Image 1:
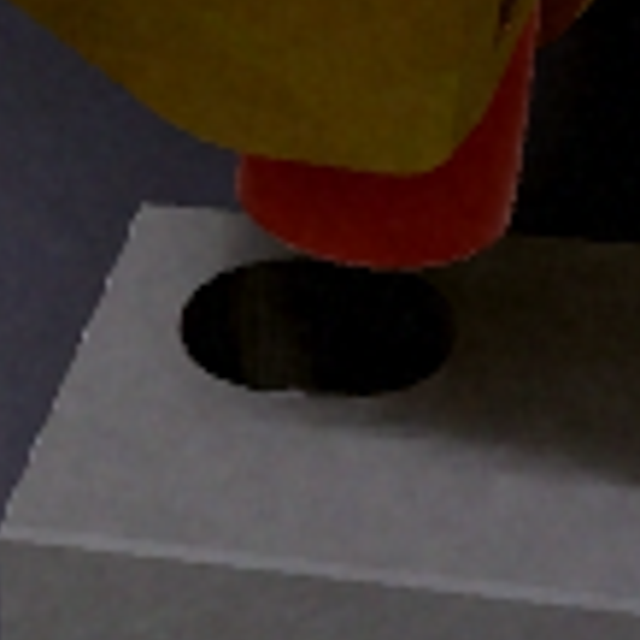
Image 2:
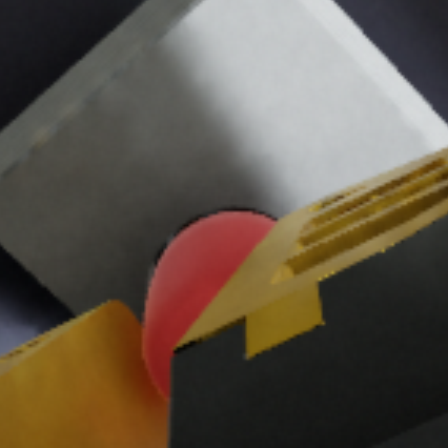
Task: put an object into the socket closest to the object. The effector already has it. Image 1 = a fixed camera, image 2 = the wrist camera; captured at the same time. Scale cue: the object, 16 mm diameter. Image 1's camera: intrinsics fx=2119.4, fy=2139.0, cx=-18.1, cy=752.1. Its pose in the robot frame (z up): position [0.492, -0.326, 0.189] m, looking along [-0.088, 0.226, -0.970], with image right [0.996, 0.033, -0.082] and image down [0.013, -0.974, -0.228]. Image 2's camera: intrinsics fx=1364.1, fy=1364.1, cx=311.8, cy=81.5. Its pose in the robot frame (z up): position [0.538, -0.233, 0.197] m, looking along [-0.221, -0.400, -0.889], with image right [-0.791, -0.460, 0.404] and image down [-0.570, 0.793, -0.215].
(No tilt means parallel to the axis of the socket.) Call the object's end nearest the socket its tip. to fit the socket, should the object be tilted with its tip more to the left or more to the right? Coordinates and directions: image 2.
left
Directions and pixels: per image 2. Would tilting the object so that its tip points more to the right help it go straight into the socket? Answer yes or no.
no
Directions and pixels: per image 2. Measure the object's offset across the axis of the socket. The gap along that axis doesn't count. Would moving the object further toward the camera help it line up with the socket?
No
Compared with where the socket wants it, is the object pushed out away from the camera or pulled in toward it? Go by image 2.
Pulled in
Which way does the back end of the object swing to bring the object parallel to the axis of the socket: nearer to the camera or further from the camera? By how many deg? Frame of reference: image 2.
Further, 3 deg
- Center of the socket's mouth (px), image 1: (317, 324)
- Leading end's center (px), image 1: (371, 203)
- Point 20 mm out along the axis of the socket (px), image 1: (336, 11)
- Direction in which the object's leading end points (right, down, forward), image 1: [-0.03, 0.74, 0.67]
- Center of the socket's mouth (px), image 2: (234, 287)
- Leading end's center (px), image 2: (238, 290)
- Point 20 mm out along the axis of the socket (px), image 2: (235, 383)
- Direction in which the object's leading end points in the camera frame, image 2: [-0.01, -0.23, 0.97]
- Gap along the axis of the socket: 10.1 mm
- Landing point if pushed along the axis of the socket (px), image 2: (237, 247)
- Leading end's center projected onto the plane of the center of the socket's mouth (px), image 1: (359, 356)
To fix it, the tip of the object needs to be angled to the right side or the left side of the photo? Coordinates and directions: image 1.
It needs to be angled to the right side.
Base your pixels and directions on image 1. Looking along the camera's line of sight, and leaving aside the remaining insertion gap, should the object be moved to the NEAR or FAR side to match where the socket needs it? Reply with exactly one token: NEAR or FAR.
FAR
